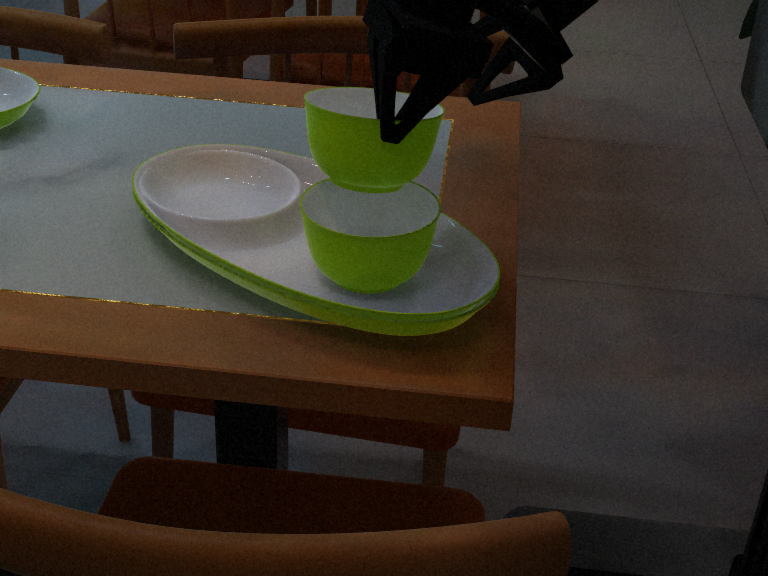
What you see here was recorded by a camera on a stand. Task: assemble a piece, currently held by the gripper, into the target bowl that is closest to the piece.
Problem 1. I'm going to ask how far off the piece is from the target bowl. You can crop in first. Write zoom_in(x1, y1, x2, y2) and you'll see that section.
zoom_in(250, 50, 490, 290)
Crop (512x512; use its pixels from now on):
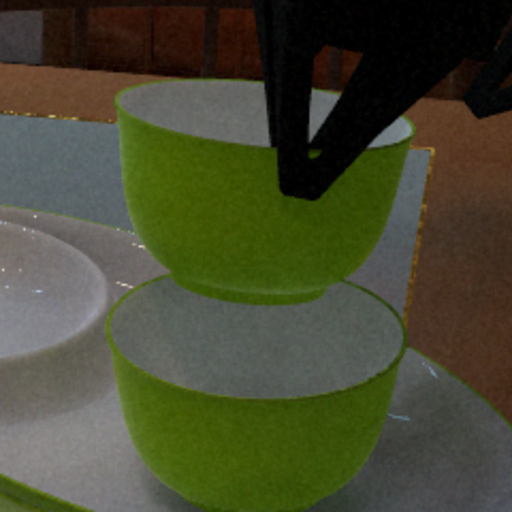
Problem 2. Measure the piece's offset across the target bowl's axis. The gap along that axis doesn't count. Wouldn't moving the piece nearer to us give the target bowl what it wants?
Yes
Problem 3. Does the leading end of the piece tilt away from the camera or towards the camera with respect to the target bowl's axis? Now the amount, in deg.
Towards, 9°
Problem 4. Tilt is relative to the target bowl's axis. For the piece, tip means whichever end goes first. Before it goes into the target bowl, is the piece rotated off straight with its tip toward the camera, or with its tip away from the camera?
It's rotated with its tip toward the camera.
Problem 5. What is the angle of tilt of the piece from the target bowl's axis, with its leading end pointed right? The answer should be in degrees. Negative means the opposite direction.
-3
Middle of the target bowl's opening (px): (256,328)
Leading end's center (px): (248,281)
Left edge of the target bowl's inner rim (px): (110,322)
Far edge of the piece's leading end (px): (249,259)
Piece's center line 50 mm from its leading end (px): (261,154)
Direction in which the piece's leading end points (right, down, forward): [-0.10, 0.92, 0.37]
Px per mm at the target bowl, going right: 2.7
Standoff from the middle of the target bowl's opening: 5.3 mm
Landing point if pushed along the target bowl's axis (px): (248,294)
